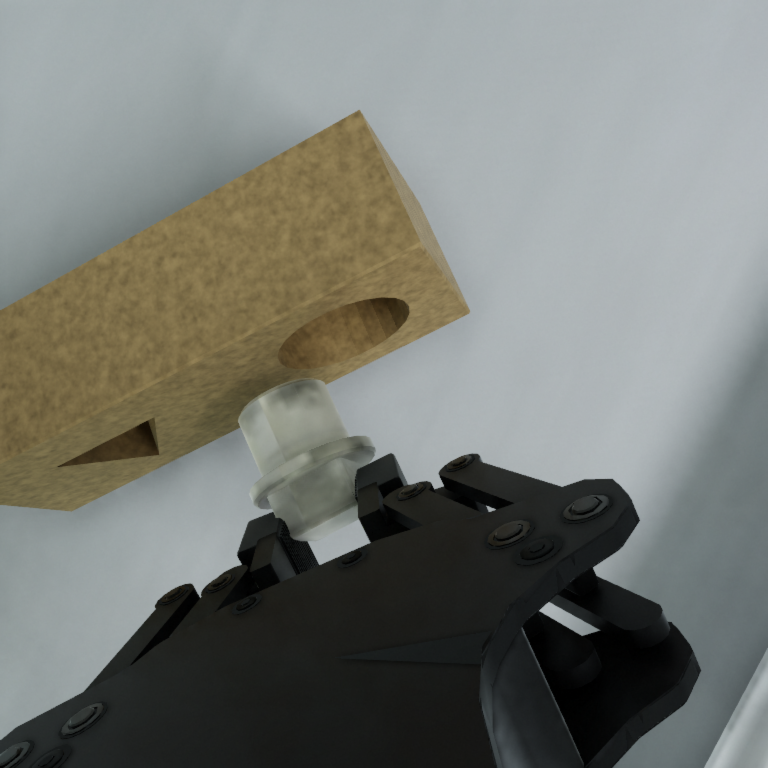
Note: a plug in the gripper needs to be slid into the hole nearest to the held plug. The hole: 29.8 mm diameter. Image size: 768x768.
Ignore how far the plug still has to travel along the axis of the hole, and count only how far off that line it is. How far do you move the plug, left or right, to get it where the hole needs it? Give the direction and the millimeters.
17.4 mm right

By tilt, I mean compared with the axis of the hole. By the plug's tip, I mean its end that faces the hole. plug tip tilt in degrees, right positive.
-3

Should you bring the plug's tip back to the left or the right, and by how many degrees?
The right, 3°
